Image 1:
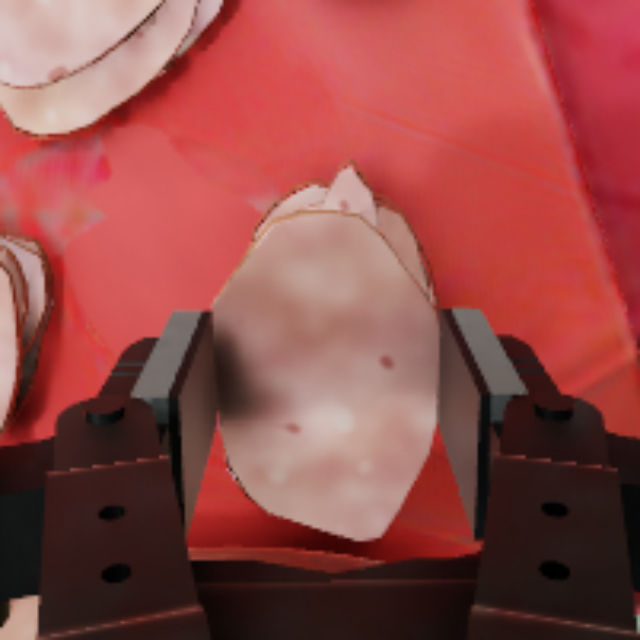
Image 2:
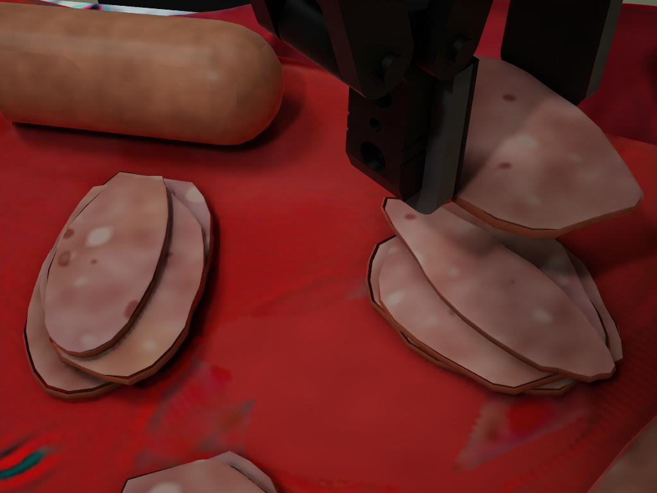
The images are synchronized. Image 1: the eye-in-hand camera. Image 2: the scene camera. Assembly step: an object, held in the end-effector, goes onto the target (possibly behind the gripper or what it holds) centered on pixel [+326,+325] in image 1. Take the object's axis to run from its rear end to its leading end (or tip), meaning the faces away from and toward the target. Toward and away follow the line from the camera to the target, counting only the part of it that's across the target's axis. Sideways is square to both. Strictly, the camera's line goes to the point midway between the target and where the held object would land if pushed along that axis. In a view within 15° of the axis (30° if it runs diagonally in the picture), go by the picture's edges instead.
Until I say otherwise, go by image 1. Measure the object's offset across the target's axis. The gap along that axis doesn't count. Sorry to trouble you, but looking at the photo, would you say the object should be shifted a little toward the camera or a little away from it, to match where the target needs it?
away

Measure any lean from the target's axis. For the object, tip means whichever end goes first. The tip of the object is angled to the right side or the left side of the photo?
It is angled to the left side.

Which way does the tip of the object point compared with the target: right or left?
Left

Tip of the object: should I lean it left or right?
Right.

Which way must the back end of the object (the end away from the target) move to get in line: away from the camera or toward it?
Toward it

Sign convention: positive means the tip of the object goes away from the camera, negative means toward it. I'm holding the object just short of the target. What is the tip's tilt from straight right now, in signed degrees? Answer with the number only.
-6.0

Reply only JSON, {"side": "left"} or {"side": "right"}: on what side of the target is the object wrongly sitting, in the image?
{"side": "right"}

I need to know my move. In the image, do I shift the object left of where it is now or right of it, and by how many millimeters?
Left of it, 4 mm
